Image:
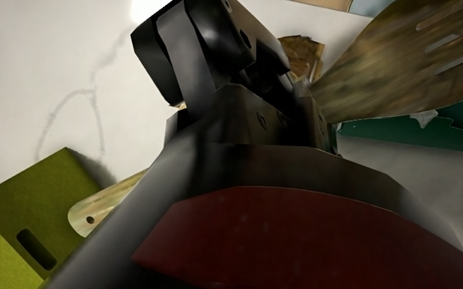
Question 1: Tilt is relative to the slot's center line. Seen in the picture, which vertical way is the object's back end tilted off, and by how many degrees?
Down, 4.7°
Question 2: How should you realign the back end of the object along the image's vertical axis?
Tilt it up
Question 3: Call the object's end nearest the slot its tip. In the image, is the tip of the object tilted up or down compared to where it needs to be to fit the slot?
up
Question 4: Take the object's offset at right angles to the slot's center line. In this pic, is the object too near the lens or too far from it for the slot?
Too far
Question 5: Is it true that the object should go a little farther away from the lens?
No
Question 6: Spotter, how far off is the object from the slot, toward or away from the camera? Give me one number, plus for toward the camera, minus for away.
-21.6 mm
